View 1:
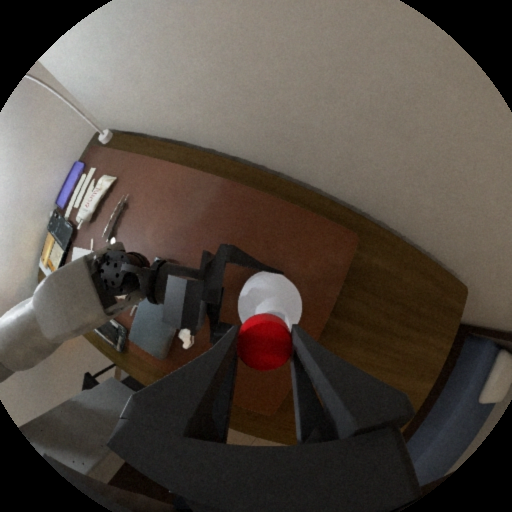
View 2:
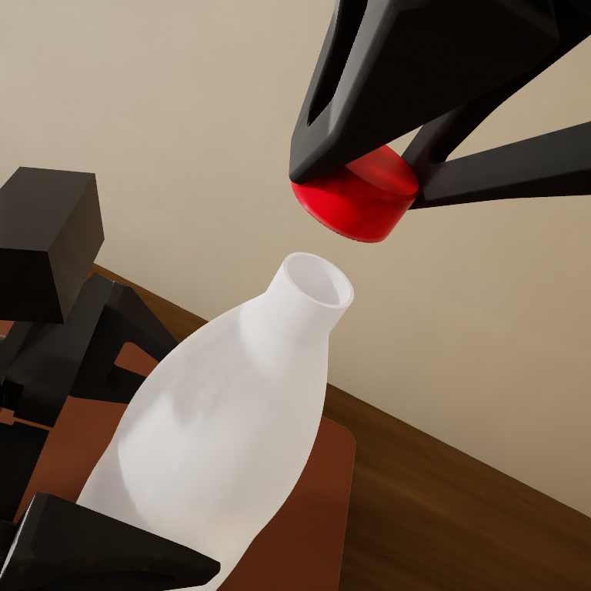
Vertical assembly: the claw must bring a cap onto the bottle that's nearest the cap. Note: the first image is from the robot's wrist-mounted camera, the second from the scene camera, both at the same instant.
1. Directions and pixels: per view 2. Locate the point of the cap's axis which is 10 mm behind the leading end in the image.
(360, 174)
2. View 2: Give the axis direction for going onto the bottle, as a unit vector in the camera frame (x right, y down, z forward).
[-0.43, 0.70, 0.57]
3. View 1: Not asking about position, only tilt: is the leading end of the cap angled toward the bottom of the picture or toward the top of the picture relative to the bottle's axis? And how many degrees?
4 deg up
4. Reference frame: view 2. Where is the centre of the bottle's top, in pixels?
(319, 278)
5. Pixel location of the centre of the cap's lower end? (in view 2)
(340, 203)
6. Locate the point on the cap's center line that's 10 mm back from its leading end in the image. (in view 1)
(264, 343)
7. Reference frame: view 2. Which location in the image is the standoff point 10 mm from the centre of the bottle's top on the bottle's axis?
(334, 254)
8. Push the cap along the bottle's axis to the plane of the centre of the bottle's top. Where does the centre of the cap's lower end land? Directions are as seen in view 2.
(298, 273)
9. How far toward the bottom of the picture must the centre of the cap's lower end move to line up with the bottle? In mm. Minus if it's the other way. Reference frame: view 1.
0
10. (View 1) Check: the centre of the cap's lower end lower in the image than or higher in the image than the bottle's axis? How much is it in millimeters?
0 mm
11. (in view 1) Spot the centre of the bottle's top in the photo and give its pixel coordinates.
(274, 326)
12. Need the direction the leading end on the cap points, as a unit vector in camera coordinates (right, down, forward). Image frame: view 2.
[-0.45, 0.65, 0.61]
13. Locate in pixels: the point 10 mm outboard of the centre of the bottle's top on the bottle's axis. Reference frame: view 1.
(275, 329)
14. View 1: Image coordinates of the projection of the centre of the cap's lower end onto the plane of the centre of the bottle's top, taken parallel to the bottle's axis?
(264, 326)
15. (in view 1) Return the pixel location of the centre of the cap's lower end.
(264, 337)
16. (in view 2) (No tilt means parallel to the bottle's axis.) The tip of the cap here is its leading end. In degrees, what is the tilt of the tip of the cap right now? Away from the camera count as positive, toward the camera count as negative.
+3°
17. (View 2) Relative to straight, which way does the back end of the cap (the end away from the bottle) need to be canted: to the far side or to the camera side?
Far side
